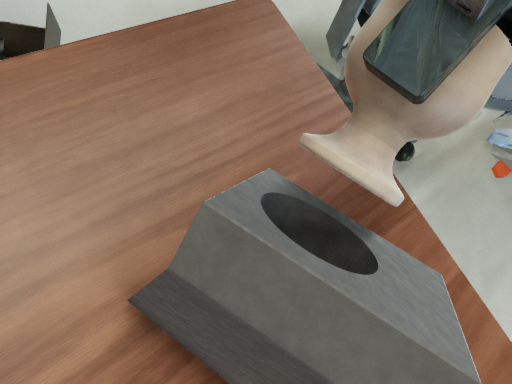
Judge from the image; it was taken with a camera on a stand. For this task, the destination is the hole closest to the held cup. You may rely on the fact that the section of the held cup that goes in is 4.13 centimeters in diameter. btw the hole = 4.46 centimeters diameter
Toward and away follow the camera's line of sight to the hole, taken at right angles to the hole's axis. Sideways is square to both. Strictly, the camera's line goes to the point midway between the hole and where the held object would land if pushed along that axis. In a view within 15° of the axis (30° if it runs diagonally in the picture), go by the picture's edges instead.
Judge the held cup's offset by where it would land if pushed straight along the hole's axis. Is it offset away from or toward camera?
Away
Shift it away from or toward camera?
Toward
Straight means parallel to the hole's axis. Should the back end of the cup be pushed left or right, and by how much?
Left, 2°
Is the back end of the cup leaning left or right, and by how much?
Right, 2°
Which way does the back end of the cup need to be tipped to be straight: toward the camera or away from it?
The back end needs to be tipped toward the camera.
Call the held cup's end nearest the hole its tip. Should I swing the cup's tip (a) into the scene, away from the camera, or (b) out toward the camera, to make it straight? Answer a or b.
a
